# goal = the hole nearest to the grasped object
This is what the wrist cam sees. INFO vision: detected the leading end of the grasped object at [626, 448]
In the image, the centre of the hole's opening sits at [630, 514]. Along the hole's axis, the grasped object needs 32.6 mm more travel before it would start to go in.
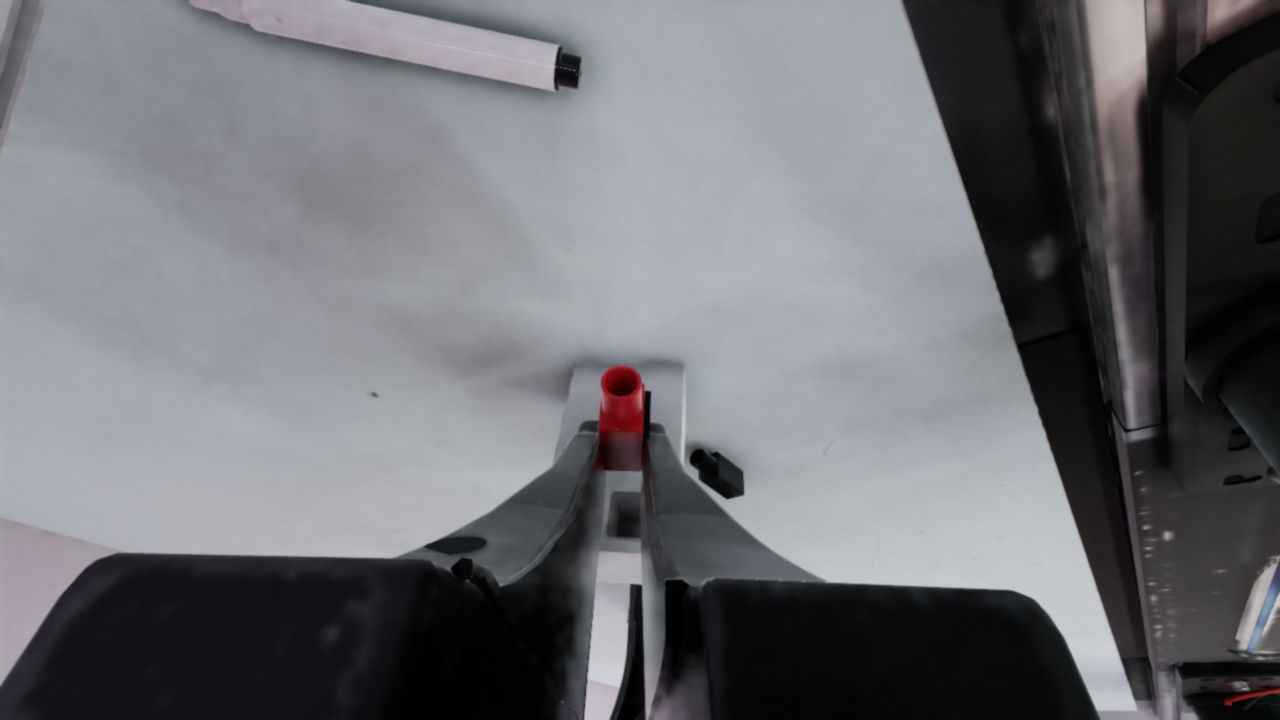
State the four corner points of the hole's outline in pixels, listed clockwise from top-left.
[611, 491], [653, 492], [649, 538], [605, 536]

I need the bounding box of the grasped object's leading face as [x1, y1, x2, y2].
[602, 425, 649, 472]

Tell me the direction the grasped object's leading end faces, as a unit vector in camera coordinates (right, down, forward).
[-0.01, 0.58, 0.81]

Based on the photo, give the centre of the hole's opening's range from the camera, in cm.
17.2 cm

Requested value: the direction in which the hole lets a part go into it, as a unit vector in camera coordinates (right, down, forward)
[0.09, 0.64, 0.77]

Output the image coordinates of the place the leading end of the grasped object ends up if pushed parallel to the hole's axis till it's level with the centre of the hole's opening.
[637, 499]

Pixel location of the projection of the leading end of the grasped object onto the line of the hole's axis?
[617, 464]

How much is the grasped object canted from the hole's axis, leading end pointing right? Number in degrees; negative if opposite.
-4

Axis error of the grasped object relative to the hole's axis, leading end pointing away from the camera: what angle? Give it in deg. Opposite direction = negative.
5

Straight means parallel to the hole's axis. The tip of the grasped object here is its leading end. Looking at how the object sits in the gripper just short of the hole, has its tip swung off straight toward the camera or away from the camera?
Its tip has swung 5° away from the camera.

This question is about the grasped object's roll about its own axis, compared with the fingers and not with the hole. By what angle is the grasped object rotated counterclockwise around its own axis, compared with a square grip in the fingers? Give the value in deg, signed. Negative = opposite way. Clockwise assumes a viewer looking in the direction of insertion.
-1

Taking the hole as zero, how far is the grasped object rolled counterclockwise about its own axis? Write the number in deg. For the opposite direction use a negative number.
3

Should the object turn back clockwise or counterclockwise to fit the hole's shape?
clockwise

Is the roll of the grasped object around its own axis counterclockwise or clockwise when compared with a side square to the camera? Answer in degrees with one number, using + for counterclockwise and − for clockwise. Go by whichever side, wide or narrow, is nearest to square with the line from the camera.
-5

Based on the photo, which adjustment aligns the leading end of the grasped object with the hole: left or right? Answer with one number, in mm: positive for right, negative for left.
-3.3

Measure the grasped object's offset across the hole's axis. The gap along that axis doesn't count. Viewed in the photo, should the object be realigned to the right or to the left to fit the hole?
Left

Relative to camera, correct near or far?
Near

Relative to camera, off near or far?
Far

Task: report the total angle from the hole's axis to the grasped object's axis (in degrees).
7°
